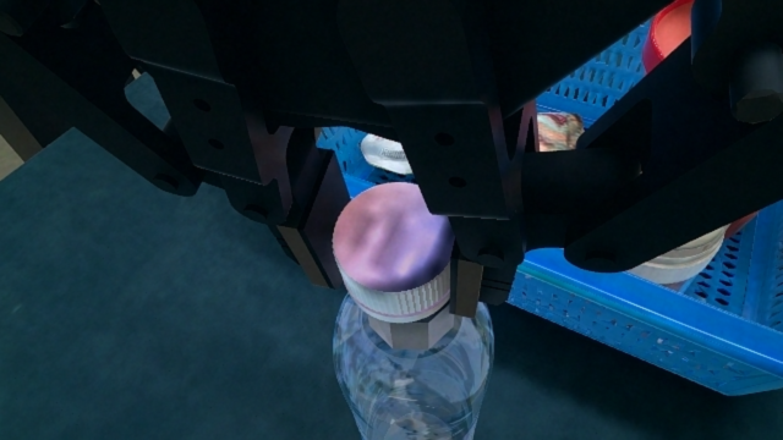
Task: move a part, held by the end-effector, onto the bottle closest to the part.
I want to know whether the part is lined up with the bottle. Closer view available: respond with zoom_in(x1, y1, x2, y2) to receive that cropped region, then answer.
zoom_in(260, 180, 470, 390)
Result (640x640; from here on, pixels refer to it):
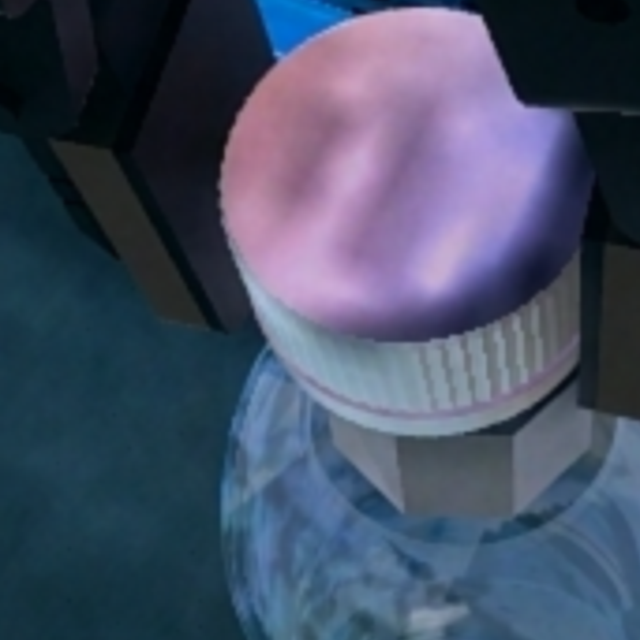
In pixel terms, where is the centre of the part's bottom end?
(430, 266)
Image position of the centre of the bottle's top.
(456, 310)
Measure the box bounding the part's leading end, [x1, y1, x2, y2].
[255, 113, 609, 437]
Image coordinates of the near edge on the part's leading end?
(442, 437)
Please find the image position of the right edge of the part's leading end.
(609, 251)
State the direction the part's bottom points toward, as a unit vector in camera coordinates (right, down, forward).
[0.10, 0.49, 0.86]
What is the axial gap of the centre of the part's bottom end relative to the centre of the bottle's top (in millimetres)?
3.7 mm
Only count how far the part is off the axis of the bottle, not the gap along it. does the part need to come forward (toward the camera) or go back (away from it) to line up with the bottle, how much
forward, 2.6 mm
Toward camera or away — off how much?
2.6 mm away from the camera.
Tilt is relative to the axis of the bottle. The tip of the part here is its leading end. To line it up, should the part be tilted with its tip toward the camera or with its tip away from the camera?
Tilt it 8° with its tip toward the camera.
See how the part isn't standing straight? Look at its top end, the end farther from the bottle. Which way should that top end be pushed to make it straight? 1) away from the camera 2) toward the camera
1
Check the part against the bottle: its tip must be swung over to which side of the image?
Left
